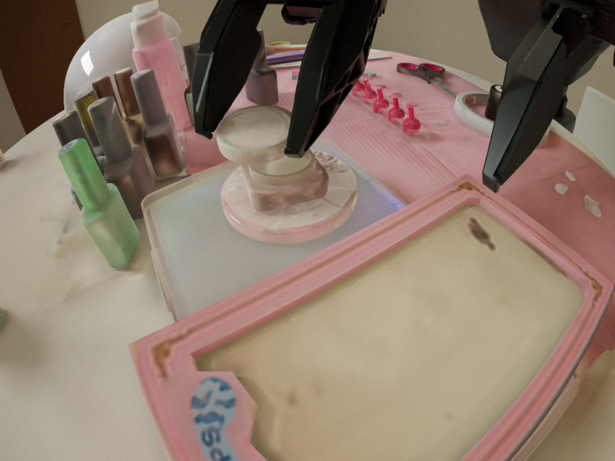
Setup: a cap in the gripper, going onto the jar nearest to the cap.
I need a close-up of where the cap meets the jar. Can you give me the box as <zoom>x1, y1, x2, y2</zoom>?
<zoom>160, 80, 330, 250</zoom>
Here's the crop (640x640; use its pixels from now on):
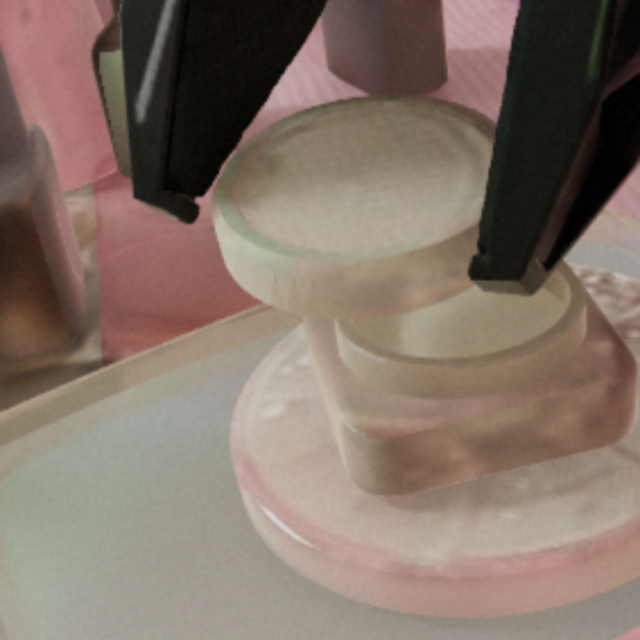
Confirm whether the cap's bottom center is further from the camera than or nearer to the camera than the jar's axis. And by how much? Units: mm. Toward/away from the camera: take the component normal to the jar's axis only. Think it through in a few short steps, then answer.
Bottom at [372, 221], jar at [458, 298]
Gap along the axis ≈ 8.7 mm
Pushed straight on, it lands at [383, 293]
Its miss has a component of 15.3 px further from the camera
Scale that way ≈ 4.86 px/mm
Offset = 15.3 / 4.86 = 3.1 mm
Final answer: 3.1 mm further
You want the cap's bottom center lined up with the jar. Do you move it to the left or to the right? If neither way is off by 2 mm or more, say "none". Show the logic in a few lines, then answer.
Bottom at [372, 221], jar at [458, 298]
Gap along the axis ≈ 8.7 mm
Pushed straight on, it lands at [383, 293]
Its miss has a component of 73.5 px to the left
Scale that way ≈ 9.6 px/mm
Offset = 73.5 / 9.6 = 7.7 mm
Final answer: Right
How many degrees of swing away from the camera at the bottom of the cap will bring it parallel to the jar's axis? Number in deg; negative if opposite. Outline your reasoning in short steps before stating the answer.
If it were straight, the cap would be seen about 63° from end-on
It's seen about 53° from end-on
Its back end leans 63 - 53 = 10° nearer to the camera, so its bottom points further from the camera
Final answer: -10
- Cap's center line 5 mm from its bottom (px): [366, 182]
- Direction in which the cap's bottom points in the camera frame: [0.01, 0.58, 0.81]
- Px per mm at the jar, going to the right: 9.7
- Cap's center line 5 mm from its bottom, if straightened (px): [366, 177]
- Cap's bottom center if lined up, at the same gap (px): [450, 225]
